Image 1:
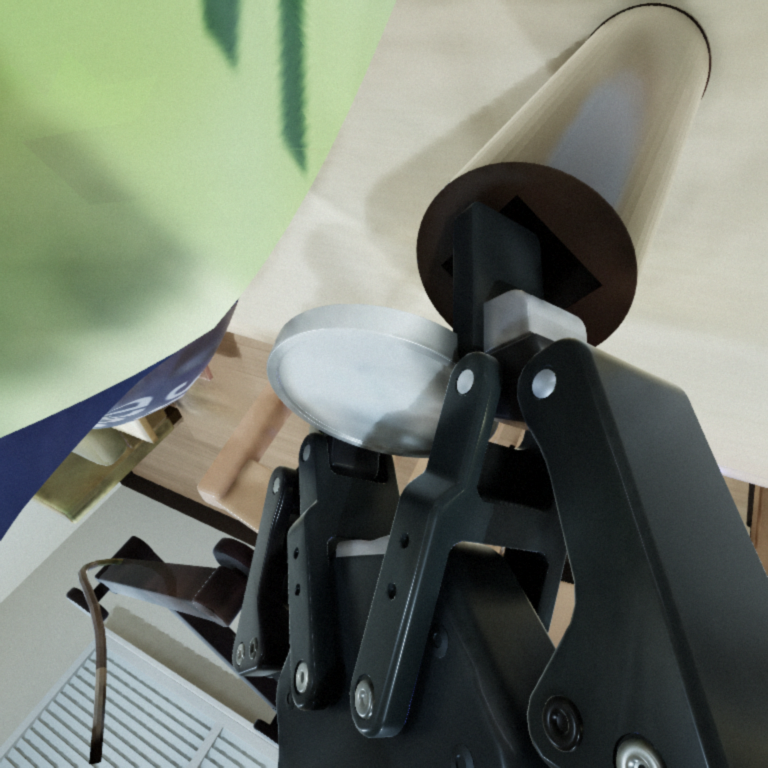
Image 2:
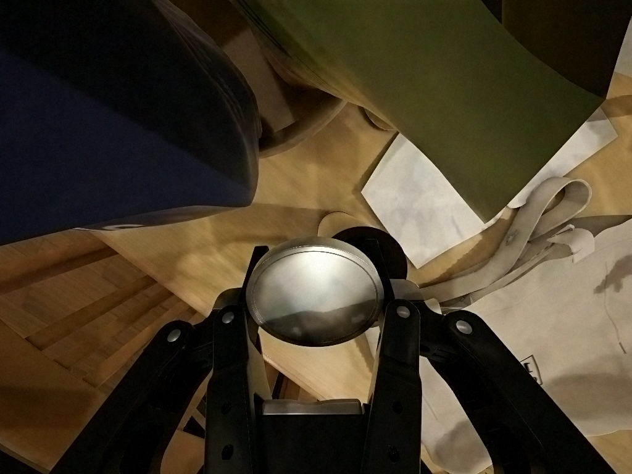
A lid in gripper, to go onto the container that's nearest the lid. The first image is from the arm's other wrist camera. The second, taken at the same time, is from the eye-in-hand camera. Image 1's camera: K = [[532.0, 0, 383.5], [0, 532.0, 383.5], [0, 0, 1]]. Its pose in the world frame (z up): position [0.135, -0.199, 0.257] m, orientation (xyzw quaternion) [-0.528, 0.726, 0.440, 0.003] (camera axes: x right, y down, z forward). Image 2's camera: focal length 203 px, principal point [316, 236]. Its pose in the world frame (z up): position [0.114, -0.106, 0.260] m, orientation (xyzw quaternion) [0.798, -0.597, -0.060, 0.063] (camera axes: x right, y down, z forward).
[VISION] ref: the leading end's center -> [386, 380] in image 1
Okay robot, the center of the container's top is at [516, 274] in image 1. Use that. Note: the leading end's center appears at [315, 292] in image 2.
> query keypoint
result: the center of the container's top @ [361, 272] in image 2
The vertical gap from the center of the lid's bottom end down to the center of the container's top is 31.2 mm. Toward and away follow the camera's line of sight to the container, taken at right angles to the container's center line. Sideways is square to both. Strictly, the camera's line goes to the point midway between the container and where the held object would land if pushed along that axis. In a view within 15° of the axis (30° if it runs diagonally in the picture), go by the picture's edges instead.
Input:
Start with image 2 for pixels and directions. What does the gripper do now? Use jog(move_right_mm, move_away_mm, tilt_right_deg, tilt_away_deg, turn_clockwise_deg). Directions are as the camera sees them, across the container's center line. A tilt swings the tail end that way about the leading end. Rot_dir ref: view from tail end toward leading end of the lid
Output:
jog(25.0, 8.6, 4, -18, 0)
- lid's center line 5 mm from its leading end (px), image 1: [381, 397]
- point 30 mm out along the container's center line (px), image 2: [374, 295]
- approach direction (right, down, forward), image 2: [0.02, -0.17, 0.98]
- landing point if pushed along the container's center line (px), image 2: [316, 269]
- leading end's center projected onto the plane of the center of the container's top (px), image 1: [438, 310]

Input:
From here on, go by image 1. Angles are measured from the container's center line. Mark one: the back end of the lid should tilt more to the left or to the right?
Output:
left

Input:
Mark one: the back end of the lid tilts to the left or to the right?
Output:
right
